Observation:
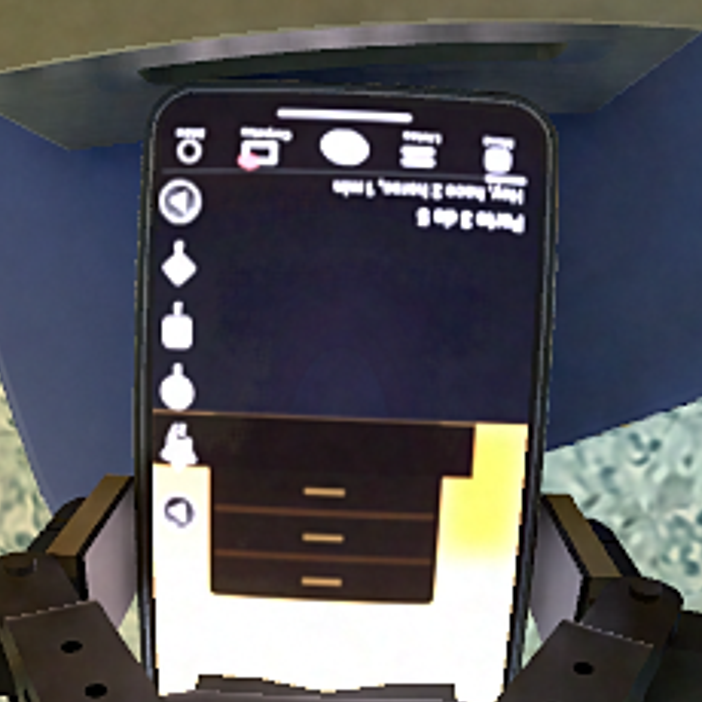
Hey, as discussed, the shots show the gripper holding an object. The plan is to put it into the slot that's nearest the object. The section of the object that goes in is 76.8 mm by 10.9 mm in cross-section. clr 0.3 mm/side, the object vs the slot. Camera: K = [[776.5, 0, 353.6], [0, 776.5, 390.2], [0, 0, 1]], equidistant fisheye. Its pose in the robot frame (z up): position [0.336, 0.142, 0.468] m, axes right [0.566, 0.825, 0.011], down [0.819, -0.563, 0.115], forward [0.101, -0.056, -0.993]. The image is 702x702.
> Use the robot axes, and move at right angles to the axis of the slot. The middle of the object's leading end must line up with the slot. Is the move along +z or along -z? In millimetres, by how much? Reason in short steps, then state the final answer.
Move right ≈ 0.3 mm, along [0.51, 0.86, 0.03]
Move to the far side ≈ -5.6 mm, along [0.02, 0.03, -1.00]
z: 0.3 × 0.03 + -5.6 × -1.0 = 5.6 mm
Answer: +z, 5.6 mm
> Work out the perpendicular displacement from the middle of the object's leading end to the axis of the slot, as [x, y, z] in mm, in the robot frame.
[0.1, 0.1, 5.6]
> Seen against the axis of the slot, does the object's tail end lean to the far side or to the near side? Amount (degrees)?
0°
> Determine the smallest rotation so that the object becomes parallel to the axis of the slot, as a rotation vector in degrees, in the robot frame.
[0, 0, 7]
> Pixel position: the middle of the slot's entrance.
(353, 57)
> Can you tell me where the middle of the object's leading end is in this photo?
(354, 86)
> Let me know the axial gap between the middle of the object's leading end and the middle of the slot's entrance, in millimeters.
4.1 mm
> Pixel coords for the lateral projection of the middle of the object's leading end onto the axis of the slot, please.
(355, 78)
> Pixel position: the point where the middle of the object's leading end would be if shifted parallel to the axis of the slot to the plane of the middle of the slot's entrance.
(352, 66)
